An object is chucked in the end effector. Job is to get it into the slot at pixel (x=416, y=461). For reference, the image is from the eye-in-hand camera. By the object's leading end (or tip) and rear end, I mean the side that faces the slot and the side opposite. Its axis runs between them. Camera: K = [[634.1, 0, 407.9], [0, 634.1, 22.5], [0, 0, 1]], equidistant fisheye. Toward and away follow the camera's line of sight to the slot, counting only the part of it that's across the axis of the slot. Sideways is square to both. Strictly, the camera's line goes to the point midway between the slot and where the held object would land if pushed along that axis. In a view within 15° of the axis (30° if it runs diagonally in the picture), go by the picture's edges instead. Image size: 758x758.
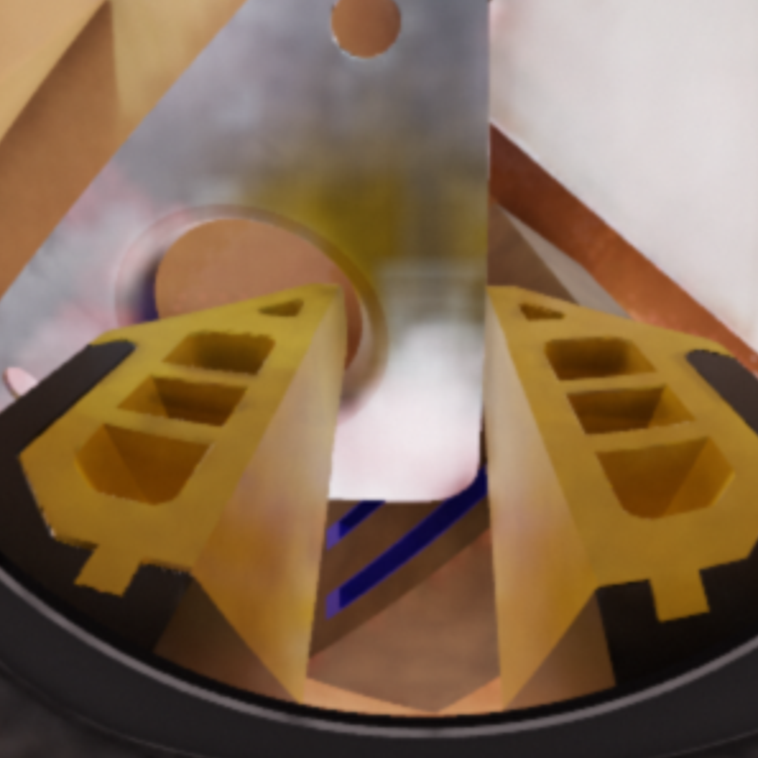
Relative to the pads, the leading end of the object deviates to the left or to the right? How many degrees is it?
right, 46°

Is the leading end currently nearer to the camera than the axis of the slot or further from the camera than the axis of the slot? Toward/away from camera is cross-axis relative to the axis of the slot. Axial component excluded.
nearer

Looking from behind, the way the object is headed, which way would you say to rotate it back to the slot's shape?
Counterclockwise.

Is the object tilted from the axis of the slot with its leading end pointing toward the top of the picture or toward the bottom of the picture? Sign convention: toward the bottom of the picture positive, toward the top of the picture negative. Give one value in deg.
5

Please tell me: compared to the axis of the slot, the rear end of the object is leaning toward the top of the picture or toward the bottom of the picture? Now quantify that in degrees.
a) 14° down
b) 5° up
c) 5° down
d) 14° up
b

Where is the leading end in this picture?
(461, 488)

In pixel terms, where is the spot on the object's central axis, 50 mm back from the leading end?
(233, 322)

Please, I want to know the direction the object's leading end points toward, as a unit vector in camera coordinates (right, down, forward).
[0.72, 0.70, 0.04]

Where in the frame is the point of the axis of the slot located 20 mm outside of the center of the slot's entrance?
(339, 419)

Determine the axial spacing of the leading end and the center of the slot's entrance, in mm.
2.6 mm

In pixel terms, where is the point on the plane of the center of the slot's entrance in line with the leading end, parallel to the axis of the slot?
(472, 493)
